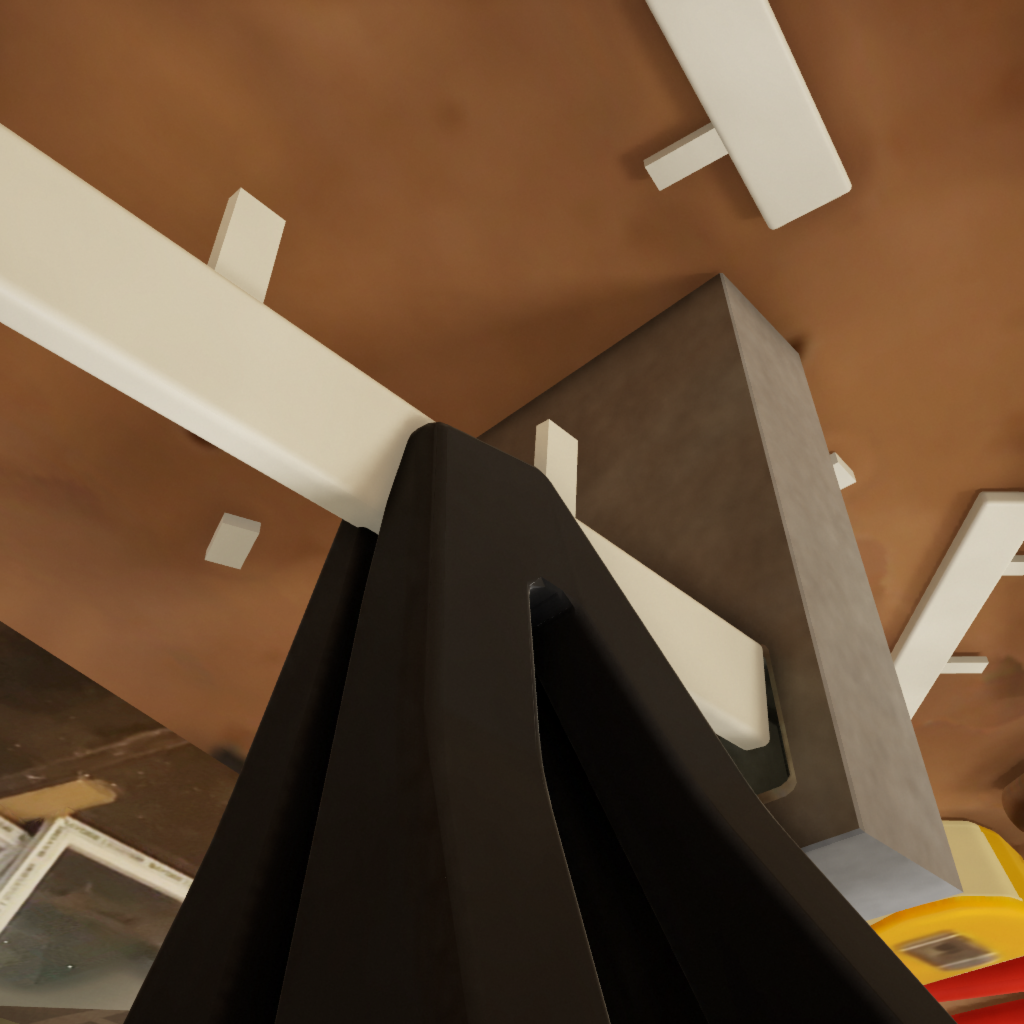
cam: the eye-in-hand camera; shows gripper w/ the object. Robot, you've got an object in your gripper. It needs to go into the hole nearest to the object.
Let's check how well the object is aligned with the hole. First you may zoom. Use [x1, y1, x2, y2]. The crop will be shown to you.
[550, 470, 920, 840]
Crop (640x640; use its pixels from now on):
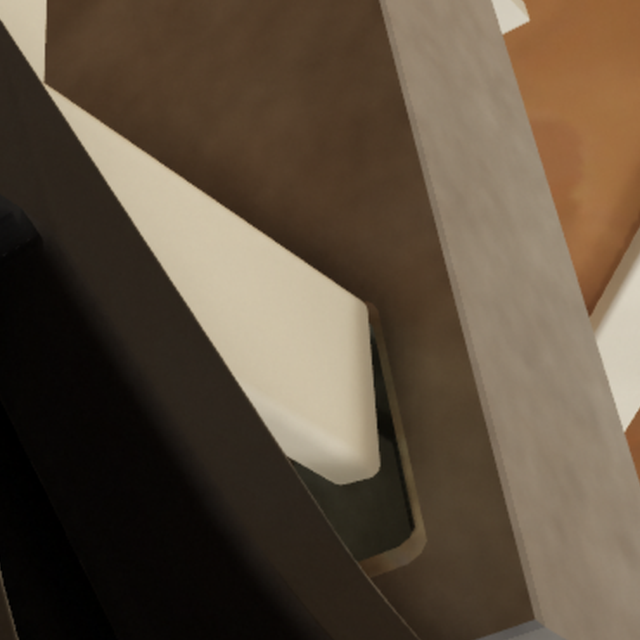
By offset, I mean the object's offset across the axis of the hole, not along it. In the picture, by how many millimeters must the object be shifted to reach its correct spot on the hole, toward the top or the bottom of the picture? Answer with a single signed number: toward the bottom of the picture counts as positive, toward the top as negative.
+2.8 mm
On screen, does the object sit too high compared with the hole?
Yes
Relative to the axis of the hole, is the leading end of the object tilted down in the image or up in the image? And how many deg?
Up, 1°
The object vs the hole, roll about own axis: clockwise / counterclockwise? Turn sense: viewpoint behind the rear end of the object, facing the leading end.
Clockwise
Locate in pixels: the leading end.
(354, 394)
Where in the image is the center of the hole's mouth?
(342, 442)
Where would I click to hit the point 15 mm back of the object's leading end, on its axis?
(206, 300)
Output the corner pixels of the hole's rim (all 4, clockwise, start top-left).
(274, 356), (369, 312), (418, 539), (313, 579)
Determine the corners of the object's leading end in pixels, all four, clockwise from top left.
(325, 316), (372, 301), (386, 478), (336, 491)
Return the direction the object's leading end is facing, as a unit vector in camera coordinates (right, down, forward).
[0.68, 0.45, 0.57]
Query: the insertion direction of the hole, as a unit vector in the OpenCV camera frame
[0.67, 0.47, 0.57]
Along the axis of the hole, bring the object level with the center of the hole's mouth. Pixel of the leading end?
(363, 400)
